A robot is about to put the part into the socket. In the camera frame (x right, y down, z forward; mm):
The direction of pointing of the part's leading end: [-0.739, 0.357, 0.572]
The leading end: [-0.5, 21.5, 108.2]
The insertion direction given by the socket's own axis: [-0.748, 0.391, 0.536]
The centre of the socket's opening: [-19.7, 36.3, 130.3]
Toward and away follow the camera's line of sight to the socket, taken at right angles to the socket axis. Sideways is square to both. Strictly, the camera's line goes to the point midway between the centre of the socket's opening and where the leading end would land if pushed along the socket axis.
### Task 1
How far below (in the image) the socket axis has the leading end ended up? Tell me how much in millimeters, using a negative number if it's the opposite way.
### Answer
-3

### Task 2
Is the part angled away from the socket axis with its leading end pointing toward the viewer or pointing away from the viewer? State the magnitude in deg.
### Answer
Away, 2°

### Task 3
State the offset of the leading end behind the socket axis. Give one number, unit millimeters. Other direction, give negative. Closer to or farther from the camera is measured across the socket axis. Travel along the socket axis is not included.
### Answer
-7

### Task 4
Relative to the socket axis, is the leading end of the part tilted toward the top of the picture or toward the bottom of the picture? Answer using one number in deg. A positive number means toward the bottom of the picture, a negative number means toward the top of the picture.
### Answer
-2
